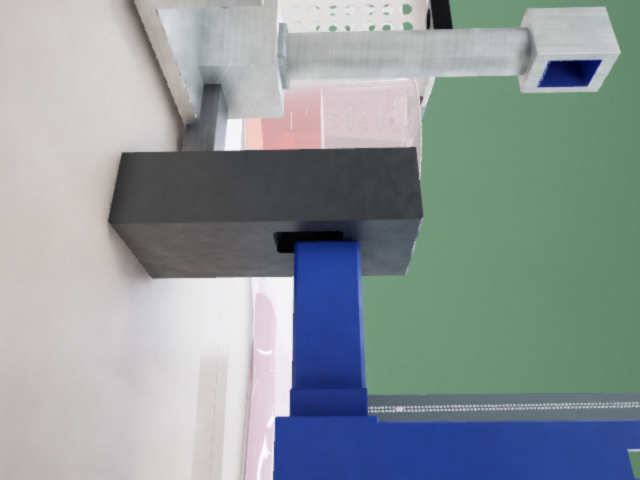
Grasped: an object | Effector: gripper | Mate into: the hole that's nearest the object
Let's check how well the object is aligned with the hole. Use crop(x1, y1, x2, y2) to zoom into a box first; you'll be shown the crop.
crop(140, 120, 500, 480)
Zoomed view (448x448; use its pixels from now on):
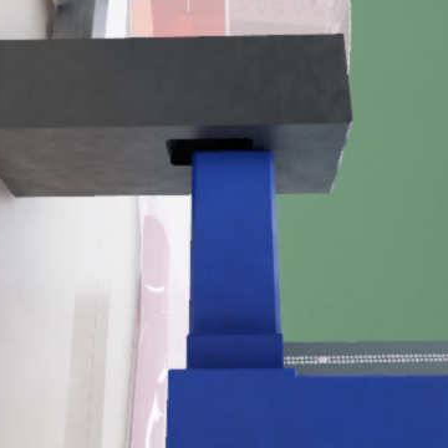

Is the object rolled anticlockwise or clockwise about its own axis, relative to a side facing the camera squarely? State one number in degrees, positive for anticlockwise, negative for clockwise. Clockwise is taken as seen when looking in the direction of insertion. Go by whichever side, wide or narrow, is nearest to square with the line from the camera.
1

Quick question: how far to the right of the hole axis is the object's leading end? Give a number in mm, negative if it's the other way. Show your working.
Leading end at (233, 160), hole at (210, 152)
Gap along the axis ≈ 1.2 mm
Pushed straight in, it lands at (233, 155)
Its miss has a component of 22.8 px to the right
Scale that way ≈ 4.39 px/mm
Offset = 22.8 / 4.39 = 5.2 mm
Answer: 5.2

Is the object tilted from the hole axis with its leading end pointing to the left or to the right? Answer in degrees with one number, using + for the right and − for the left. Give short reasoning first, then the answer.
Leading end at (233, 160)
50 mm back along its center line: (235, 391)
If it were straight, that would be at (235, 391)
The difference has a component of 0.0 px to the left
At about 5.15 px/mm, that's 0.0 / 5.15 = 0.0 mm
Its tail end leans asin(0.0 / 50) = 0° that way
Answer: 0

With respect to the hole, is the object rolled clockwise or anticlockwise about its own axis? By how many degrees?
0°

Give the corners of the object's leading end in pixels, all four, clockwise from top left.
(192, 148), (273, 147), (271, 170), (195, 171)

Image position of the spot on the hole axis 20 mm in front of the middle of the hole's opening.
(209, 235)

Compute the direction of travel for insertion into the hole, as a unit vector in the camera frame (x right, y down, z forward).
[0.00, -0.89, 0.46]

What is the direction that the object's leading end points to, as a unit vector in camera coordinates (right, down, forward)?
[0.00, -0.89, 0.46]
